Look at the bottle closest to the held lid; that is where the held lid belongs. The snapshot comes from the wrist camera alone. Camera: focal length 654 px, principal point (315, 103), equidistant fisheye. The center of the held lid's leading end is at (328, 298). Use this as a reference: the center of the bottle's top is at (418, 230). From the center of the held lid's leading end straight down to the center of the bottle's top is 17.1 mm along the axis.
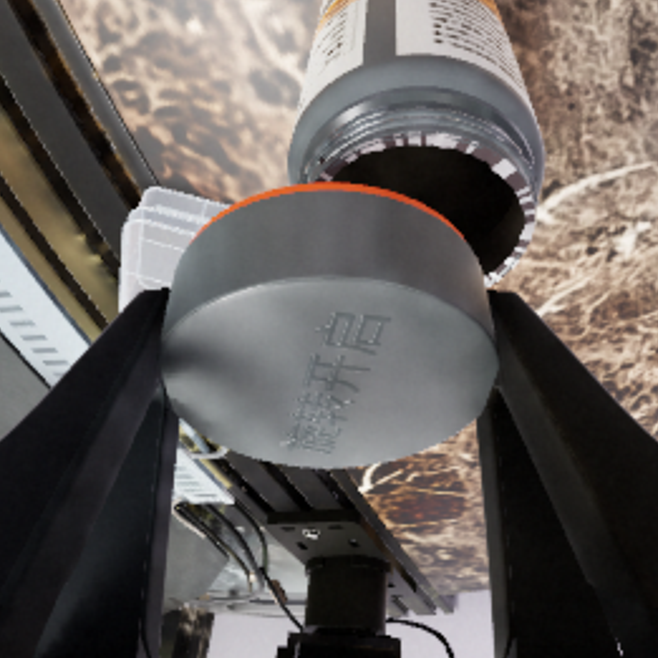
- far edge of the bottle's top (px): (411, 308)
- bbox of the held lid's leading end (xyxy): [179, 181, 478, 381]
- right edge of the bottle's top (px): (535, 231)
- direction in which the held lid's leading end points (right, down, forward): [0.02, -0.52, 0.85]
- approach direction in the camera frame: [0.10, -0.52, 0.85]
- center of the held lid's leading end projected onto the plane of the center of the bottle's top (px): (336, 229)
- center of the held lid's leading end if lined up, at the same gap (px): (420, 299)
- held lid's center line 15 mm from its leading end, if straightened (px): (319, 371)
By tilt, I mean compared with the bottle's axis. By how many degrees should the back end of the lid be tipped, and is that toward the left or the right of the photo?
5°, toward the left.
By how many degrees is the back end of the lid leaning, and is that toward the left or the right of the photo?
5°, toward the right.
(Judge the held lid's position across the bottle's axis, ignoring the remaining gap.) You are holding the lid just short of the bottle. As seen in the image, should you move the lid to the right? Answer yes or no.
Yes
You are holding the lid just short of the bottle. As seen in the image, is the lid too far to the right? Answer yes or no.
No
